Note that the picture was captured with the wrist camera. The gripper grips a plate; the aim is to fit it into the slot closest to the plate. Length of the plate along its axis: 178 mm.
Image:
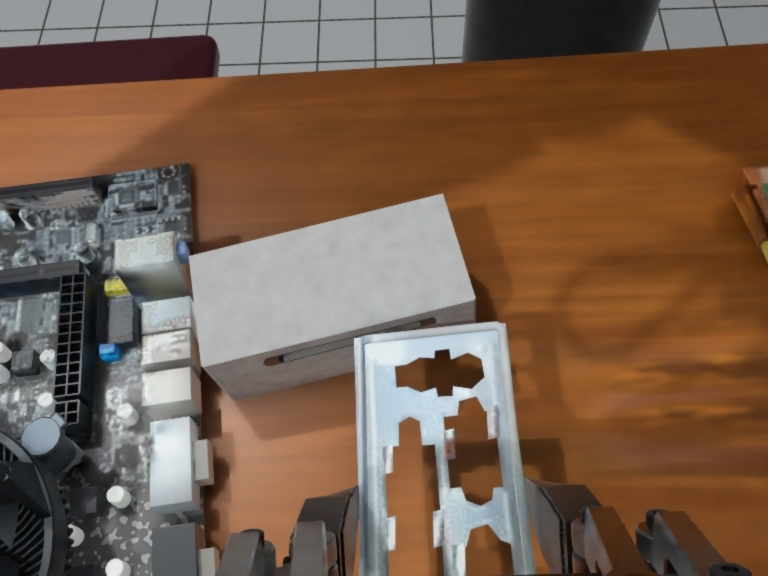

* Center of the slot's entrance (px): x=349, y=341
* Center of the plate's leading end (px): x=428, y=327
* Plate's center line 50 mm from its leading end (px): x=440, y=477
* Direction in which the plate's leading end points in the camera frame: [-0.04, -0.88, 0.48]
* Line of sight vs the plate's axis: 65 degrees
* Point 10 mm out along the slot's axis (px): x=354, y=366
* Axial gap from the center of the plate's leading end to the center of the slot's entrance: 10.6 mm
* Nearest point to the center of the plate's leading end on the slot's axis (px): x=355, y=367

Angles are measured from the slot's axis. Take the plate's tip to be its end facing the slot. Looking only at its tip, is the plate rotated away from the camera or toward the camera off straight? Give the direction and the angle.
Away from the camera, 2°

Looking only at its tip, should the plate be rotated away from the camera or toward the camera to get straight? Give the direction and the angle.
Toward the camera, 2°

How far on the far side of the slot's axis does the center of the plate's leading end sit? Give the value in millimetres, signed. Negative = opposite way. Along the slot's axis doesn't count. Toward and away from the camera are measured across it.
-19.3

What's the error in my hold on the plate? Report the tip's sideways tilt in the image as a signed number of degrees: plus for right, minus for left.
10°
